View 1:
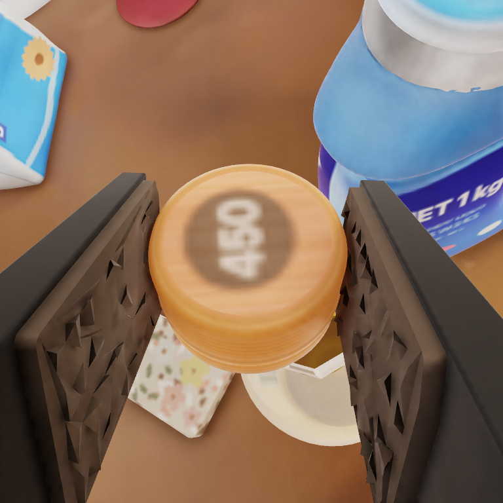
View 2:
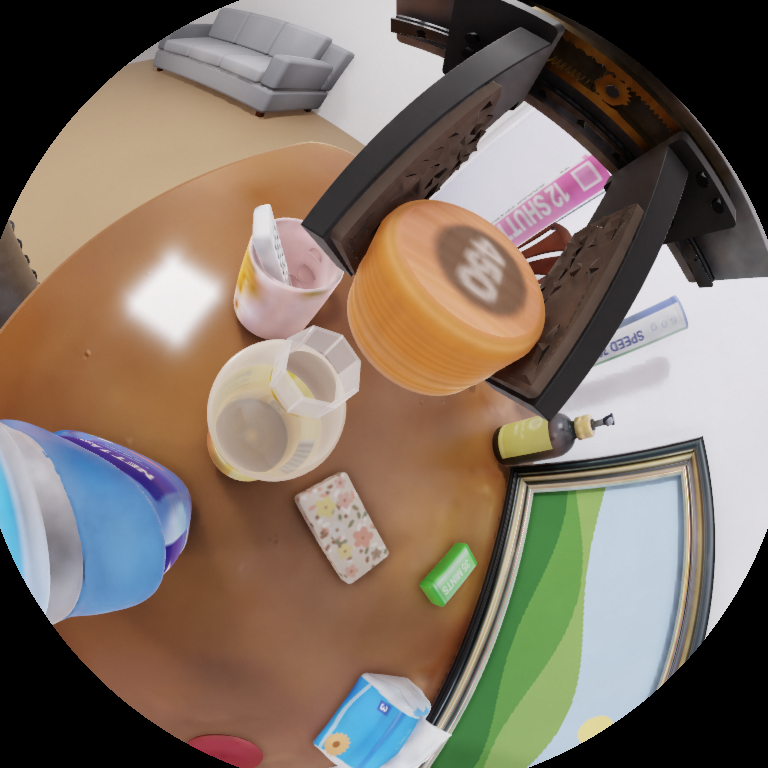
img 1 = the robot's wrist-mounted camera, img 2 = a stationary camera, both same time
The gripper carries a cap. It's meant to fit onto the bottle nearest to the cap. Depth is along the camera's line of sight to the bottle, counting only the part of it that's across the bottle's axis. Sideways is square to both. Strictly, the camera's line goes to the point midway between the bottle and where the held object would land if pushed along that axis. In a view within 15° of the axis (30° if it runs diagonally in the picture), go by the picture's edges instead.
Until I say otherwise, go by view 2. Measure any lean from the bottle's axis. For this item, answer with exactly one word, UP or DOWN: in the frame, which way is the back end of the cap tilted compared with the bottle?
UP

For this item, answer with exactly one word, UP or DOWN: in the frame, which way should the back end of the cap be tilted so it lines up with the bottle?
DOWN

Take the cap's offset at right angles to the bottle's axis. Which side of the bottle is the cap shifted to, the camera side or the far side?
The far side, 2 mm.

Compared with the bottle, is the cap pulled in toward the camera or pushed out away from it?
Pushed out

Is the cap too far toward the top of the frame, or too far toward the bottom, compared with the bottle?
Too far toward the bottom

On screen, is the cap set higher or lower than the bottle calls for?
lower

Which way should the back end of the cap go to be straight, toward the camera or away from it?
Away from the camera, by 13°.
